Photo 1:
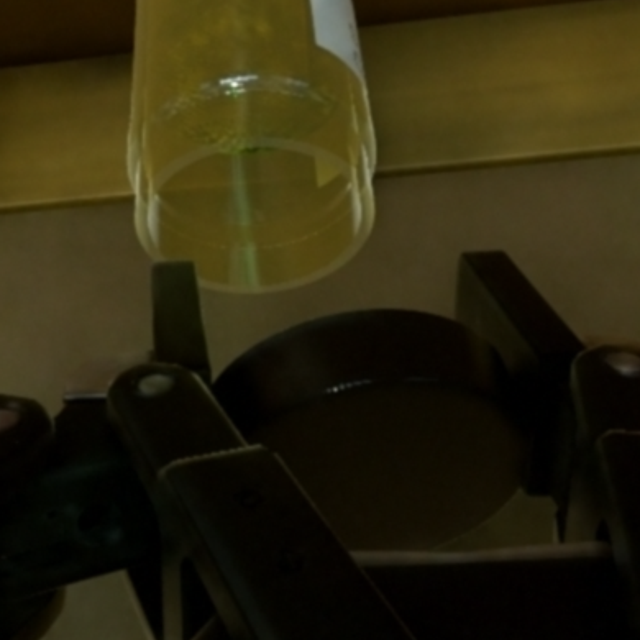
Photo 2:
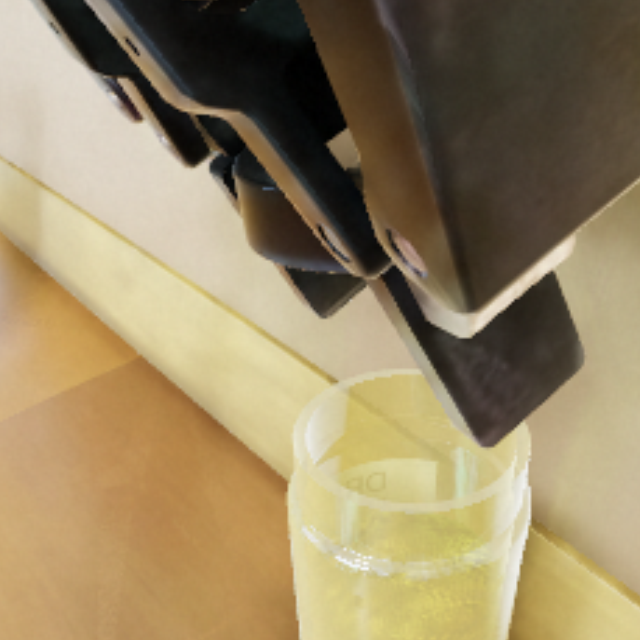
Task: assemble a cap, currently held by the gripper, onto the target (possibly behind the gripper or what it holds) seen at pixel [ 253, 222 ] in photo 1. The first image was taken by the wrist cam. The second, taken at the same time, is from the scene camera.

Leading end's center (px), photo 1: (351, 412)
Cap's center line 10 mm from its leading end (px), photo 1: (366, 472)
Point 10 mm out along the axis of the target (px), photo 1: (256, 270)
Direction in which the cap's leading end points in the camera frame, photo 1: [-0.06, -0.68, 0.73]
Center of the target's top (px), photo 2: (412, 433)
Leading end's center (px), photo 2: (391, 210)
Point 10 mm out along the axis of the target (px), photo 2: (414, 381)
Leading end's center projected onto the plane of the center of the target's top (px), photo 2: (385, 390)
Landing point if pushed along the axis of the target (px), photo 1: (330, 233)
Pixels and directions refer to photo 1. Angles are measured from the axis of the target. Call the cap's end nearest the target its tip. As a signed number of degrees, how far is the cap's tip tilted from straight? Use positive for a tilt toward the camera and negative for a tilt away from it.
-6°
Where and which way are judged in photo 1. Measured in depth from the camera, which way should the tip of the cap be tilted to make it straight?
Toward the camera
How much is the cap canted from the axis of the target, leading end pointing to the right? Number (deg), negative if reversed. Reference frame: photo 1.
-6
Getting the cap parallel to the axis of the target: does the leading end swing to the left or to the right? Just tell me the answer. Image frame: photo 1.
Right
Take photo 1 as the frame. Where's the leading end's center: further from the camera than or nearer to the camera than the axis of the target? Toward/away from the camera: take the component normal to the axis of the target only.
Further
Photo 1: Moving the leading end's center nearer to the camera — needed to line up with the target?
Yes
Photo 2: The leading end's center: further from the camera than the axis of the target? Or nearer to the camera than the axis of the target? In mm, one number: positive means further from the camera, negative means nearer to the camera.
+12
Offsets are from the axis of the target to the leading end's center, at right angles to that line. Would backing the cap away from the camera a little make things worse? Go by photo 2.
Yes
